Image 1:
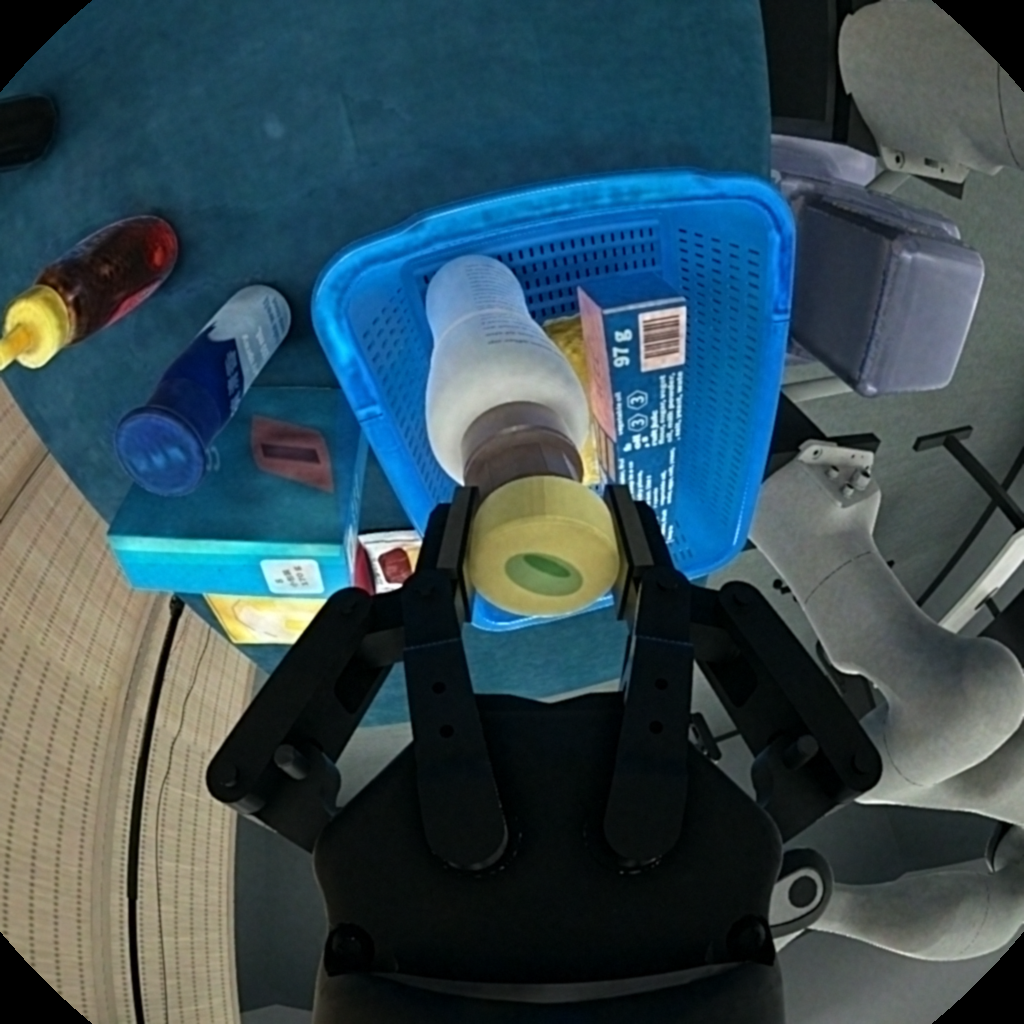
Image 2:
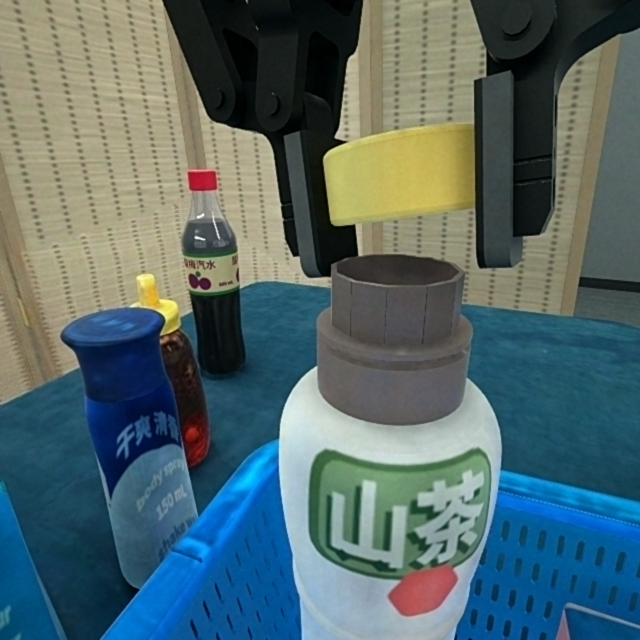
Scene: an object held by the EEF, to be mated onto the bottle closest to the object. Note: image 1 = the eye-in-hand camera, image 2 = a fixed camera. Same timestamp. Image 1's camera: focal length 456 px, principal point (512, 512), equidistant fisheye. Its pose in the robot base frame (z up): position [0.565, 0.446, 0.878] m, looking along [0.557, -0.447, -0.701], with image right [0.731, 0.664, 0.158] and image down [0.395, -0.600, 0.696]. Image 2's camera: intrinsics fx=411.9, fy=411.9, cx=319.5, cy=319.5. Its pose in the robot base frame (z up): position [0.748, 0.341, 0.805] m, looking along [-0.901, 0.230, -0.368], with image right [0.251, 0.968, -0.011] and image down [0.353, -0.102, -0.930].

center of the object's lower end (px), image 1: (542, 528)
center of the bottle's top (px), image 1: (533, 512)
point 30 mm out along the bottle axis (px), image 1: (554, 588)
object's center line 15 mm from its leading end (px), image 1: (544, 567)
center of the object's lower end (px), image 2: (407, 216)
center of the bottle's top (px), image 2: (395, 268)
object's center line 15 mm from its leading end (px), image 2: (402, 155)
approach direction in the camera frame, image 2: [0.01, 0.93, 0.37]
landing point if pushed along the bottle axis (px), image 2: (404, 263)
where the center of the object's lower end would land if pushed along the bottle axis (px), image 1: (534, 499)

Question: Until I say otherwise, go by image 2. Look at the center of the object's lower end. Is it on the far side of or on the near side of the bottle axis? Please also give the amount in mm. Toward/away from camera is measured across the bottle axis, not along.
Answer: far side, 5.3 mm

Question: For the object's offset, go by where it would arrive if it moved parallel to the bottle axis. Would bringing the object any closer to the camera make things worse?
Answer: No

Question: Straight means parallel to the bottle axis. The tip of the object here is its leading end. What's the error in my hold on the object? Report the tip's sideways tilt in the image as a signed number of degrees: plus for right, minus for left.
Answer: 8°

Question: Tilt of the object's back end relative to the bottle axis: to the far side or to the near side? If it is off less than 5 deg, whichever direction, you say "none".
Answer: far side

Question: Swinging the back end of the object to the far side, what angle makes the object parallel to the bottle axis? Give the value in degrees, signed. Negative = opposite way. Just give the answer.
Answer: -7
